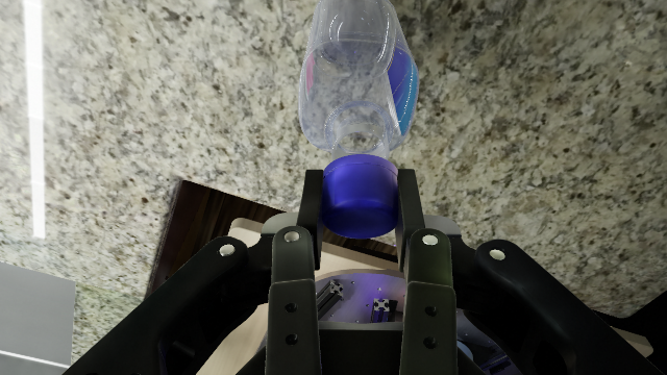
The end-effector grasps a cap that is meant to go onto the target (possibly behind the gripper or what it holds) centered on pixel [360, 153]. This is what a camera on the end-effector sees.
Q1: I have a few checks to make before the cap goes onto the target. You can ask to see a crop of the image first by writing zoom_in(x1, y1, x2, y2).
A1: zoom_in(280, 70, 450, 240)
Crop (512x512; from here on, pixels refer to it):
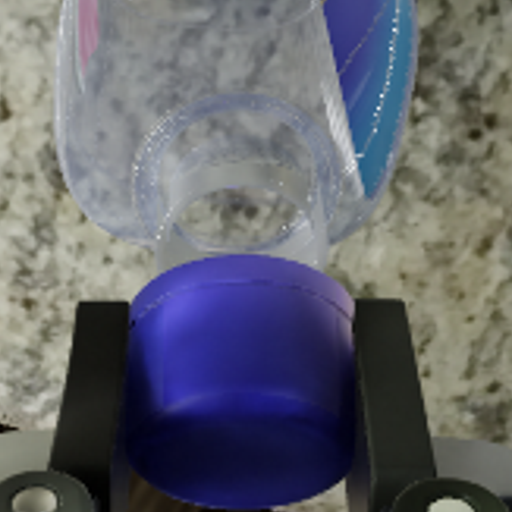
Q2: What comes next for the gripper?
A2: Swing the cap's tail end 20° closer to the camera, pivoting on its leading end. Then push it straight on.
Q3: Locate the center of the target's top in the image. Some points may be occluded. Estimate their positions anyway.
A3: (241, 252)
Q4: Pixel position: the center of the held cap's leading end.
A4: (241, 323)
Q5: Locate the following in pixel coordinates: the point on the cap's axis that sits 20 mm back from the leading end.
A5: (242, 454)
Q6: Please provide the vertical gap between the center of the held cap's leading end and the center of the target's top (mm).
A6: 17.4 mm
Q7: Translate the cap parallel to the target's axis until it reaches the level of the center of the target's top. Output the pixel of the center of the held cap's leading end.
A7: (238, 253)
